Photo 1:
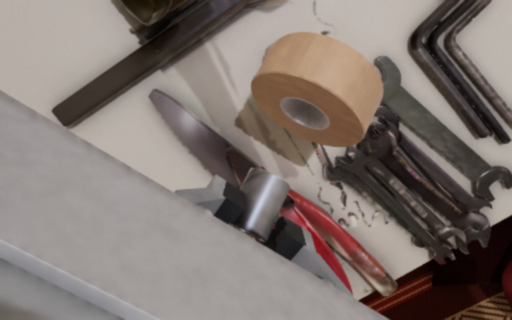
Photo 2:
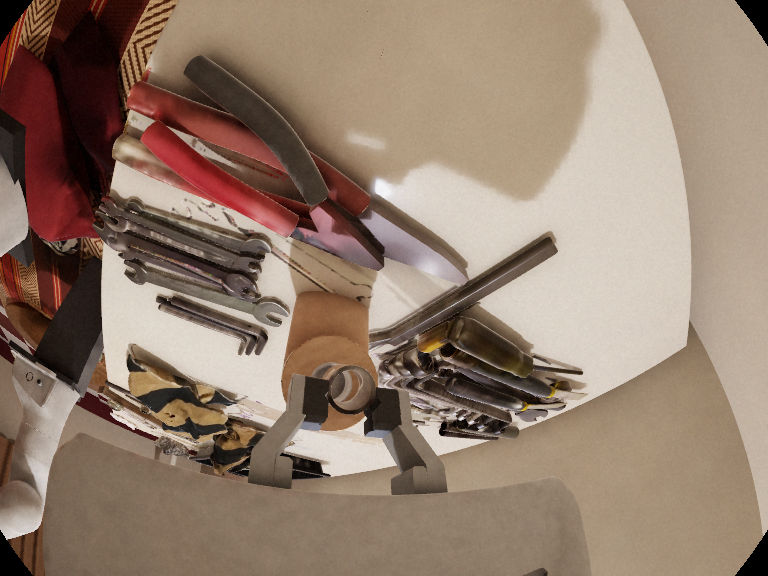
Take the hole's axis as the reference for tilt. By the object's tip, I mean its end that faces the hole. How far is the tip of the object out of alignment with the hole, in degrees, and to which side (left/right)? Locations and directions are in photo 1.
3 degrees, left
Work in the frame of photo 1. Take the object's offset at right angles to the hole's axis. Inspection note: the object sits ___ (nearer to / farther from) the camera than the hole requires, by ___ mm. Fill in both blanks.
Farther from, 2.0 mm
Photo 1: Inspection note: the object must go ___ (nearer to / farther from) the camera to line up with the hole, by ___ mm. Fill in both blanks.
Nearer to, 2.0 mm
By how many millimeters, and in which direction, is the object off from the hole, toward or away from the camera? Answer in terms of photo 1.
2.0 mm away from the camera
